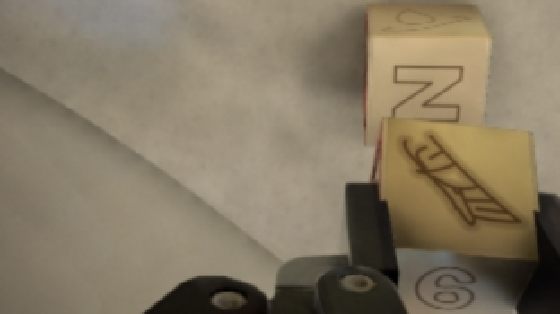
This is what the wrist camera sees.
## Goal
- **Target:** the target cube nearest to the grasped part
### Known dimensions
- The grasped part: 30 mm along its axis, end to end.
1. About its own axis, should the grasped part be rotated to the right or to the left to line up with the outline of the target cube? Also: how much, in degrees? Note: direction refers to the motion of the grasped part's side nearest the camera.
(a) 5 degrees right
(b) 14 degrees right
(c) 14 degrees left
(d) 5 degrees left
d
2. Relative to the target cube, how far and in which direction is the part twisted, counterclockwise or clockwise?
It's twisted 5° clockwise.
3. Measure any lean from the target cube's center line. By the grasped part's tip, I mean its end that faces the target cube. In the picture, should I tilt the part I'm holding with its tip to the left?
Yes
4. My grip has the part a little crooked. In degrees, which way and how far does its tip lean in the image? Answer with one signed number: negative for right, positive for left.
-10°
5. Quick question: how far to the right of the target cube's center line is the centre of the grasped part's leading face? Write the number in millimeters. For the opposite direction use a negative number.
0.1
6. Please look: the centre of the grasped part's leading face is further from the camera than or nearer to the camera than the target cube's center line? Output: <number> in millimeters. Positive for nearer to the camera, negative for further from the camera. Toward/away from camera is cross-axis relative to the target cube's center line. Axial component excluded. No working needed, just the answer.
-2.4
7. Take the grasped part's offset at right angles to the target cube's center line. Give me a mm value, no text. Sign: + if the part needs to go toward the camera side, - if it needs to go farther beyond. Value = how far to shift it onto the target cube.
2.4
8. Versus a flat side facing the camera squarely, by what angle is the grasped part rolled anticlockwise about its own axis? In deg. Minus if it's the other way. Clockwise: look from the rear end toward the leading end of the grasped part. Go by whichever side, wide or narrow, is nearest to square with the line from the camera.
-11
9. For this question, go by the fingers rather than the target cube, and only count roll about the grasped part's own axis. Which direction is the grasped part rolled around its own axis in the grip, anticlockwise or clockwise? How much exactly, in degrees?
0 degrees
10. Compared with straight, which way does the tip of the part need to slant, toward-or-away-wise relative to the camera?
Away from the camera
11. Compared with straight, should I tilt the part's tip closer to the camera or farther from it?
Farther from the camera.
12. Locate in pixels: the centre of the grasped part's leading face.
(443, 166)
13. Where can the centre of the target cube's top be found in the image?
(427, 94)
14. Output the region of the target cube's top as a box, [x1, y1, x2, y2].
[364, 34, 493, 150]
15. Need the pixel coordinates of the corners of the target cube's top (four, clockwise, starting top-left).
(368, 34), (493, 37), (482, 150), (364, 148)
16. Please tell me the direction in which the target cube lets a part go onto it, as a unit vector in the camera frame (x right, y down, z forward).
[0.01, -0.43, 0.90]
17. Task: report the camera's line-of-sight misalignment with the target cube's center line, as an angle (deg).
22 degrees
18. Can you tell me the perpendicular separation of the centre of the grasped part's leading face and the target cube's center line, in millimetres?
2.4 mm
